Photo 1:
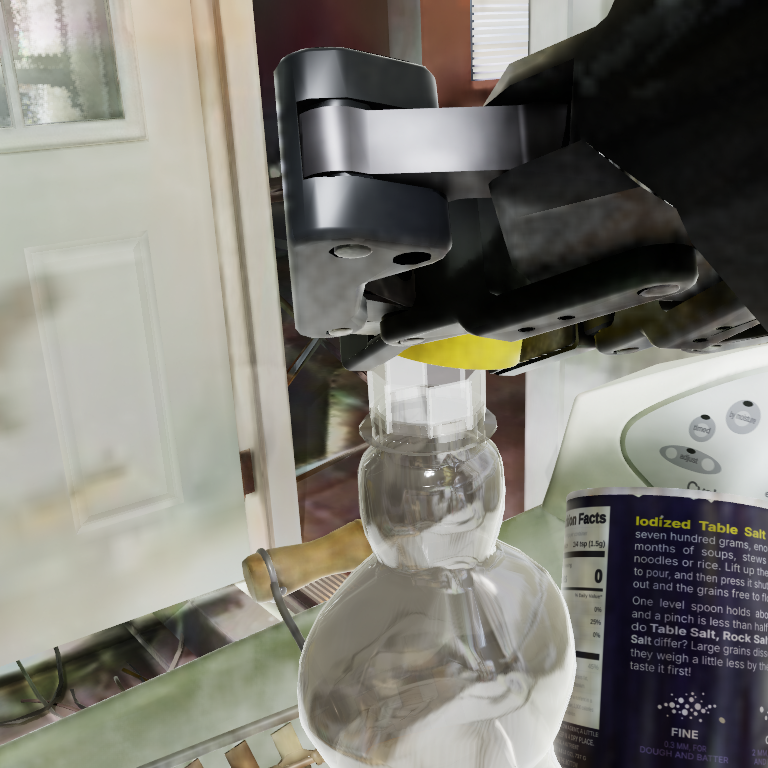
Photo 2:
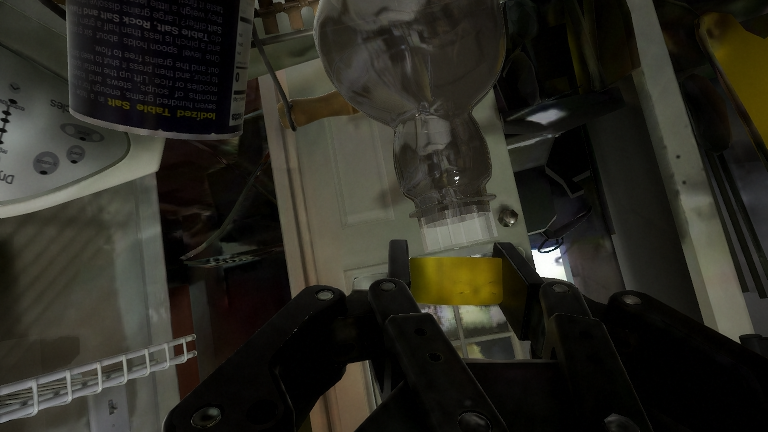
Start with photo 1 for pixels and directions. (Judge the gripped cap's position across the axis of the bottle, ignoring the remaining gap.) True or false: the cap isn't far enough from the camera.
True
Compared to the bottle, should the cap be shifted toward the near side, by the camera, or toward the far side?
Toward the far side, 2 mm.
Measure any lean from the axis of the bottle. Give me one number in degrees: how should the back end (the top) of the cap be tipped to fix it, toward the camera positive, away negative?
+6.3°
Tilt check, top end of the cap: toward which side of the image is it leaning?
Right
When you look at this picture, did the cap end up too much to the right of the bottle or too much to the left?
right
